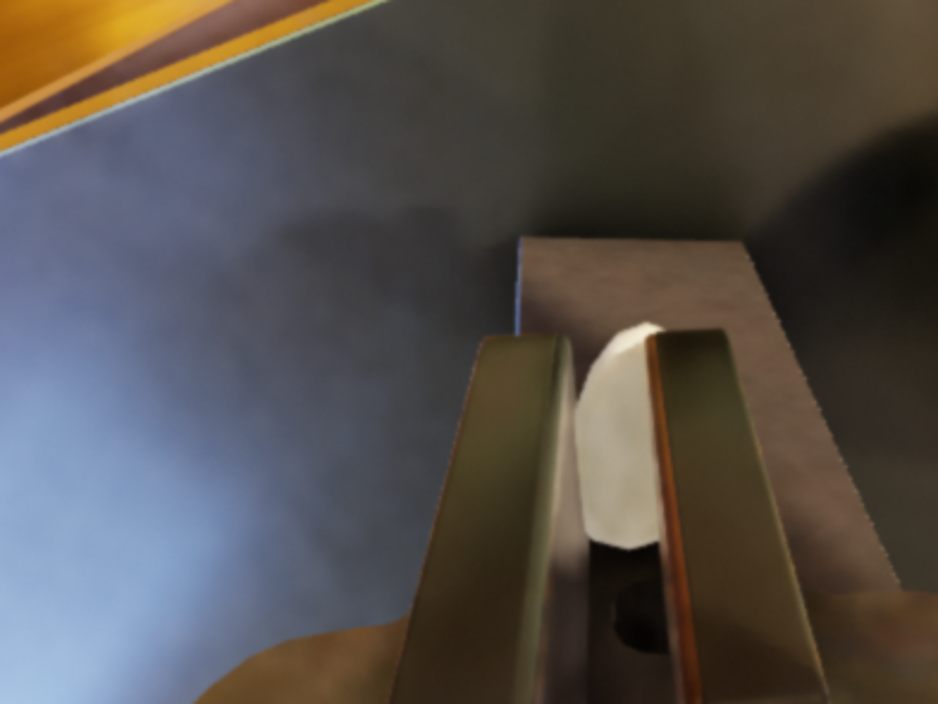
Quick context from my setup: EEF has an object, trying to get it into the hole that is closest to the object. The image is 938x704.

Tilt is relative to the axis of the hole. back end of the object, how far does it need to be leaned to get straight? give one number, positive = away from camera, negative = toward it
-7°
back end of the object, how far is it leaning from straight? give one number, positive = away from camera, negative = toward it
+7°
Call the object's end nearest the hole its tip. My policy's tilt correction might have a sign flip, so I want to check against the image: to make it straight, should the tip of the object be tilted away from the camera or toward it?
The tip should be tilted away from the camera.
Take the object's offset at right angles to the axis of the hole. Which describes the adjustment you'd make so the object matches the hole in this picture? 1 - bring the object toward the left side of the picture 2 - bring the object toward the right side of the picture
2
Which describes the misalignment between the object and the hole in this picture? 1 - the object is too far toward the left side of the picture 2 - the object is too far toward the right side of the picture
1
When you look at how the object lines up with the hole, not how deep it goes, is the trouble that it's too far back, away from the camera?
Yes
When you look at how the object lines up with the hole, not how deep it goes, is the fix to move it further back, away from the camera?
No
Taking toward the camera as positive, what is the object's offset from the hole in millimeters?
-2.8 mm
